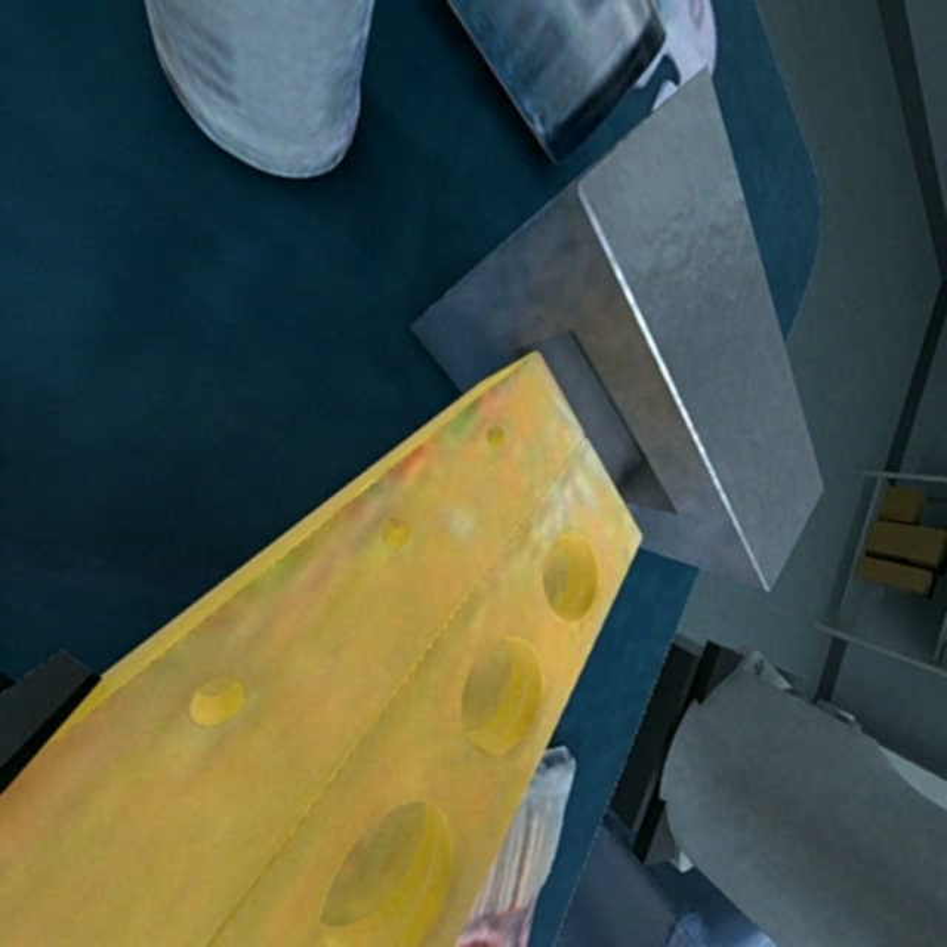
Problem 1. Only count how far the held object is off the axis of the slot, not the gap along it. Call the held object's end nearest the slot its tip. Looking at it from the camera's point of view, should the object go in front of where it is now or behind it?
front

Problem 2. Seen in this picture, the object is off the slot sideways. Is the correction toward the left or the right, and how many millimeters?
Toward the right, 4 mm

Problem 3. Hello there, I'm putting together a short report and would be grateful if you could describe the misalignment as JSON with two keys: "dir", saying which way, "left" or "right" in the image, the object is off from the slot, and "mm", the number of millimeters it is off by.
{"dir": "left", "mm": 4}

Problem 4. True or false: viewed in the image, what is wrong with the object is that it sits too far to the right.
False

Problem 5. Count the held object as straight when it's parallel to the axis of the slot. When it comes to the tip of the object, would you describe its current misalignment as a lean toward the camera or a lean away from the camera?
Away

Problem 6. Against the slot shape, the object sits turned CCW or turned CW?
CCW

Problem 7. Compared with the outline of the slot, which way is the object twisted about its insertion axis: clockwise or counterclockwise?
It's twisted counterclockwise.

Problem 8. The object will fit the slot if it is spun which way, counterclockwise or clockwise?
clockwise
